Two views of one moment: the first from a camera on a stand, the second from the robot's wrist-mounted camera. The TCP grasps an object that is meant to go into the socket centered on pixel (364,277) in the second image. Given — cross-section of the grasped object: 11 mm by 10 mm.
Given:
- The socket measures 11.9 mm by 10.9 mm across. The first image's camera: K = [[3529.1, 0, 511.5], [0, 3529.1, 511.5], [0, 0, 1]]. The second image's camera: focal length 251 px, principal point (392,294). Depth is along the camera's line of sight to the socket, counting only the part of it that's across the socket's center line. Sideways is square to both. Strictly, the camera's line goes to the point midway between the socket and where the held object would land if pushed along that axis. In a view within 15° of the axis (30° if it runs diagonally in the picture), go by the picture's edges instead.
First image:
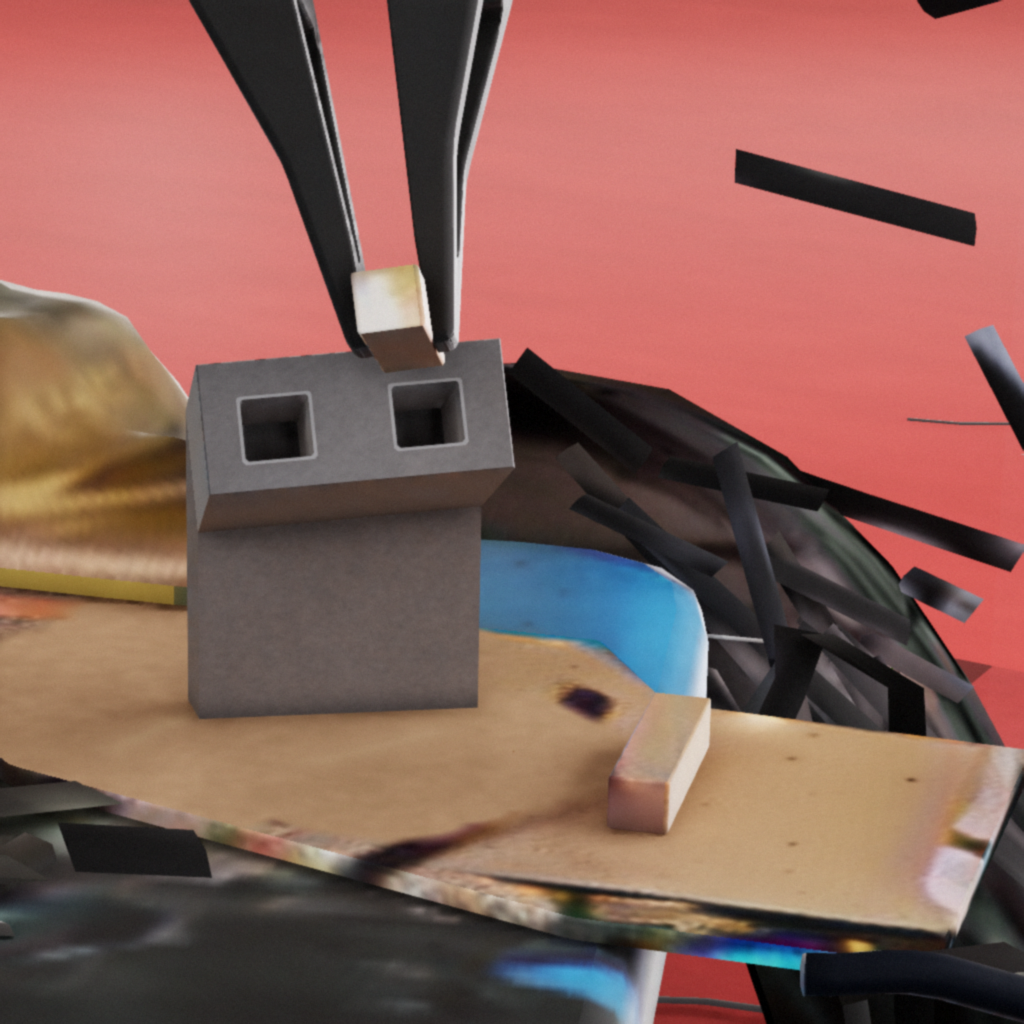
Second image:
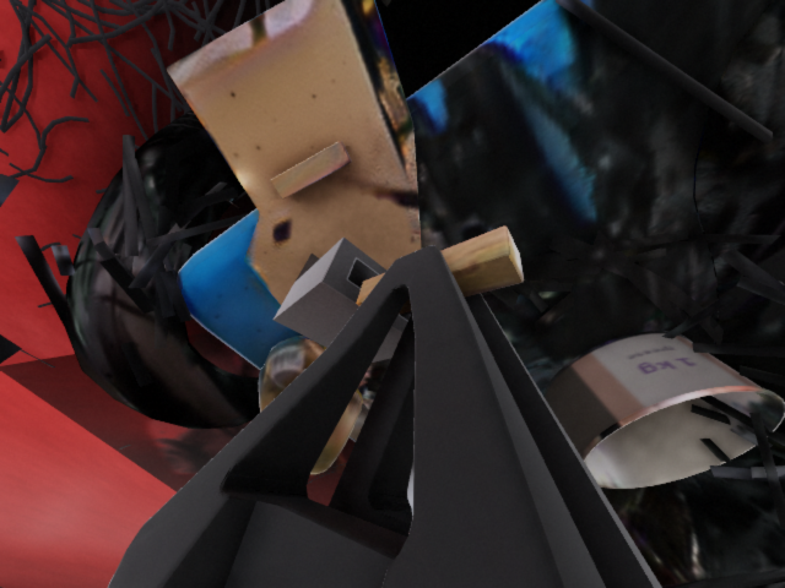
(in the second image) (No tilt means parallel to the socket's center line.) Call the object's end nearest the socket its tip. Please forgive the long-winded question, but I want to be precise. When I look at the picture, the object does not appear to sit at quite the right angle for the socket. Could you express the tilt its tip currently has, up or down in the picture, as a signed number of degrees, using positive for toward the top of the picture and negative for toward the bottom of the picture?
+8.0°
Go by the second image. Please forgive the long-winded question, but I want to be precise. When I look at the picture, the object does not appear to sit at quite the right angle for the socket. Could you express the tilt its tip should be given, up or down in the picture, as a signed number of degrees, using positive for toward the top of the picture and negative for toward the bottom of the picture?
-8.0°
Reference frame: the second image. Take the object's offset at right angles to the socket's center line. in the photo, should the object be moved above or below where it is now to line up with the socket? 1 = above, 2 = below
1
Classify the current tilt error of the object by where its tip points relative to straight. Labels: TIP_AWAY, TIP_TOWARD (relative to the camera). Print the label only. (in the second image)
TIP_TOWARD
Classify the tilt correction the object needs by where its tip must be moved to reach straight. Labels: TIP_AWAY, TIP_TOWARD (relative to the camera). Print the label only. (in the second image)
TIP_AWAY
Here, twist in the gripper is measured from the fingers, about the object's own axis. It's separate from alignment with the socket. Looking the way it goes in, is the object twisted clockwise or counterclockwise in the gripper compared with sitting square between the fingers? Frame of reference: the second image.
It's twisted clockwise in the gripper.
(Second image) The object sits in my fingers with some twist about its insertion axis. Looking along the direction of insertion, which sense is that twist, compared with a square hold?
Clockwise
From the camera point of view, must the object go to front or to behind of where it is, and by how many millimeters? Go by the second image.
To behind, 9.1 mm
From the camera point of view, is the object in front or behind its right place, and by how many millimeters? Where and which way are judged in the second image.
In front, 9.1 mm
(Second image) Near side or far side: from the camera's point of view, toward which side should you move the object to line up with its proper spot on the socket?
Far side
